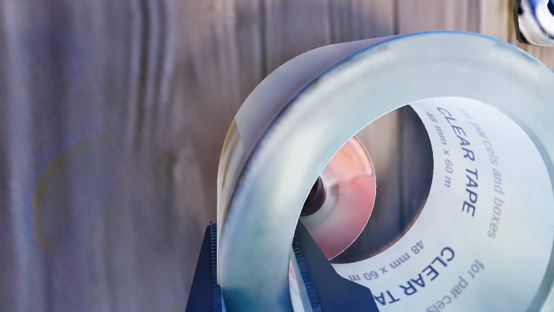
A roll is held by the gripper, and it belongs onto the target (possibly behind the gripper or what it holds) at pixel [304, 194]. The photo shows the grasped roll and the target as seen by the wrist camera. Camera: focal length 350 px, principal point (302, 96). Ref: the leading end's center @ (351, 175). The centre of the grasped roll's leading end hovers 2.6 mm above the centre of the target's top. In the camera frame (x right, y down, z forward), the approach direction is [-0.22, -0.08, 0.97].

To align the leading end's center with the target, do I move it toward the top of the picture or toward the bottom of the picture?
Down

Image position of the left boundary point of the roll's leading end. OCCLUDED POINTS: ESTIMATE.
(216, 185)

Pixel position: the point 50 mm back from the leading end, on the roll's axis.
(412, 226)

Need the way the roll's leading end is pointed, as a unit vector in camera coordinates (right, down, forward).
[-0.23, -0.10, 0.97]

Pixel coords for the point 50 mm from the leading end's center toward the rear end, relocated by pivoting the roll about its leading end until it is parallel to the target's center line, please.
(411, 225)

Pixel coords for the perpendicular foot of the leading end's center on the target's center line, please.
(306, 196)

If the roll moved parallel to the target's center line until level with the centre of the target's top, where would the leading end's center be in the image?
(349, 173)

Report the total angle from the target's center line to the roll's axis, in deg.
1°
